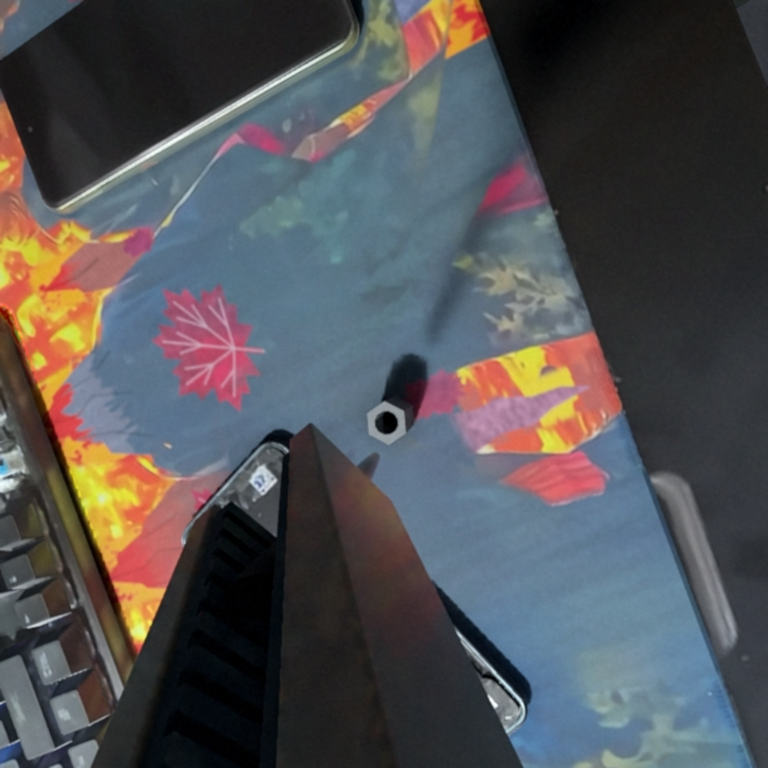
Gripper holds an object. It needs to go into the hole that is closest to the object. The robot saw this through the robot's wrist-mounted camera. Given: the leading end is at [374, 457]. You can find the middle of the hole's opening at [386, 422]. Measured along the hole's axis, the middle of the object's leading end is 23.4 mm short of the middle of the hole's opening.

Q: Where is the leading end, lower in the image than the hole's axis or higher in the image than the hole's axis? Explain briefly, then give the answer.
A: Leading end at [374, 457], hole at [386, 422]
Gap along the axis ≈ 23.4 mm
Pushed straight in, it lands at [388, 444]
Its miss has a component of 21.5 px down in the image
Scale that way ≈ 2.57 px/mm
Offset = 21.5 / 2.57 = 8.4 mm
Answer: lower
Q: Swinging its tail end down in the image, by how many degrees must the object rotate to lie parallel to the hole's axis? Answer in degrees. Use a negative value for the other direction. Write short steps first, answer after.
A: Leading end at [374, 457]
20 mm back along its center line: [366, 468]
If it were straight, that would be at [359, 472]
The difference has a component of 4.2 px up in the image
At about 3.39 px/mm, that's 4.2 / 3.39 = 1.2 mm
Its tail end leans asin(1.2 / 20) = 3° that way, so its leading end points down in the image
Answer: 3
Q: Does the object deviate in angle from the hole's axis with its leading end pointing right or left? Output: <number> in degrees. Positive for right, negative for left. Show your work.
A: Leading end at [374, 457]
20 mm back along its center line: [366, 468]
If it were straight, that would be at [359, 472]
The difference has a component of 7.6 px right
At about 3.33 px/mm, that's 7.6 / 3.33 = 2.3 mm
Its tail end leans asin(2.3 / 20) = 7° that way, so its leading end points left
Answer: -7
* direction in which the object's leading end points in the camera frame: [0.09, 0.01, 1.00]
